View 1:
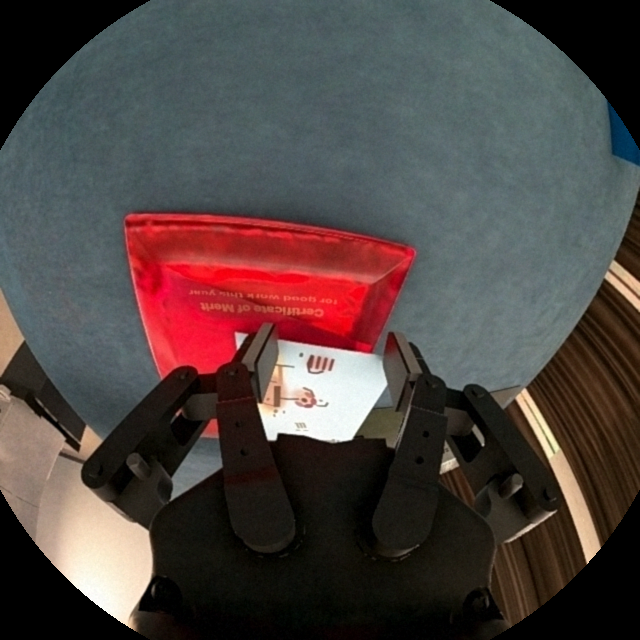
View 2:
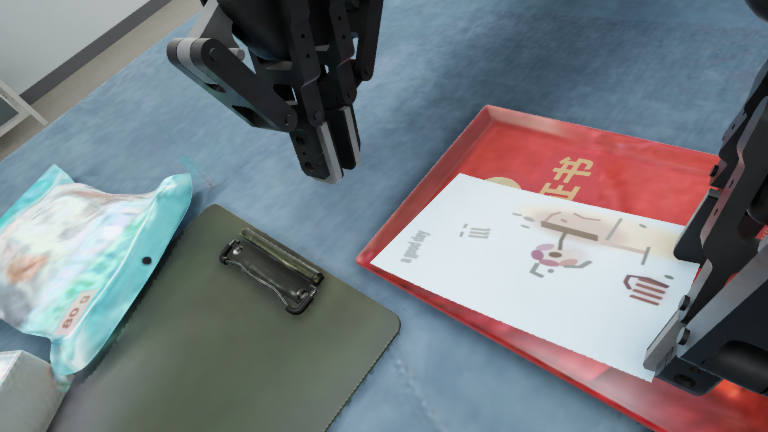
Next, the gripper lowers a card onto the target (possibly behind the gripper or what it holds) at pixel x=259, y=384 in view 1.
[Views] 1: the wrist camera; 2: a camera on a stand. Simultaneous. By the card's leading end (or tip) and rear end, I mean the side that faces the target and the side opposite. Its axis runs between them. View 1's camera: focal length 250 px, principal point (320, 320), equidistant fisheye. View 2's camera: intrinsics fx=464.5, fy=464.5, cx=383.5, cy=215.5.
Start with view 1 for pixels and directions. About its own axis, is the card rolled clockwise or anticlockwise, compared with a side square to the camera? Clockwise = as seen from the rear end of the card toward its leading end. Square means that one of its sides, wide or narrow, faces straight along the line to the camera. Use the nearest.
clockwise
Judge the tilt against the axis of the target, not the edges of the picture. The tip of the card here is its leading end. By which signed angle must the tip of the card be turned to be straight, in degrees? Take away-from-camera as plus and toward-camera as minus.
+3°
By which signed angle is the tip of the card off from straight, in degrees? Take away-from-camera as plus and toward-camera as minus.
-3°
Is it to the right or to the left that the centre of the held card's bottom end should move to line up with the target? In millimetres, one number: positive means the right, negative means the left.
-34.5
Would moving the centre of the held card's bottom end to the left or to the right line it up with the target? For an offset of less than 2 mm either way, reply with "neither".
left
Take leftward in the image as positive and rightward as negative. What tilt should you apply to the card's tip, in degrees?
12°
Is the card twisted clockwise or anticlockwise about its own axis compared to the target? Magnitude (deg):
anticlockwise, 4°
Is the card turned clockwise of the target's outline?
No.
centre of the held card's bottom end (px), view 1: (309, 396)
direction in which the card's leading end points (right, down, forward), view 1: [0.07, -0.66, 0.75]
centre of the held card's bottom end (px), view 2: (561, 262)
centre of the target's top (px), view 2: (581, 225)
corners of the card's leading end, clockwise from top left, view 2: (508, 188), (713, 233), (650, 384), (422, 289)
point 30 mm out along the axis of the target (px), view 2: (579, 190)
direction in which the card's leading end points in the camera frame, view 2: [0.25, 0.77, 0.59]
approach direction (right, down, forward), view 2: [0.33, 0.62, 0.72]
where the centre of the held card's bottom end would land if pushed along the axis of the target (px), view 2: (563, 277)
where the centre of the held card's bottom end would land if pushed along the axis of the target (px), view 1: (306, 379)
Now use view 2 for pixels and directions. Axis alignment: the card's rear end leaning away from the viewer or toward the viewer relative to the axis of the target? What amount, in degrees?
away, 12°
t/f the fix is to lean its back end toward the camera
true
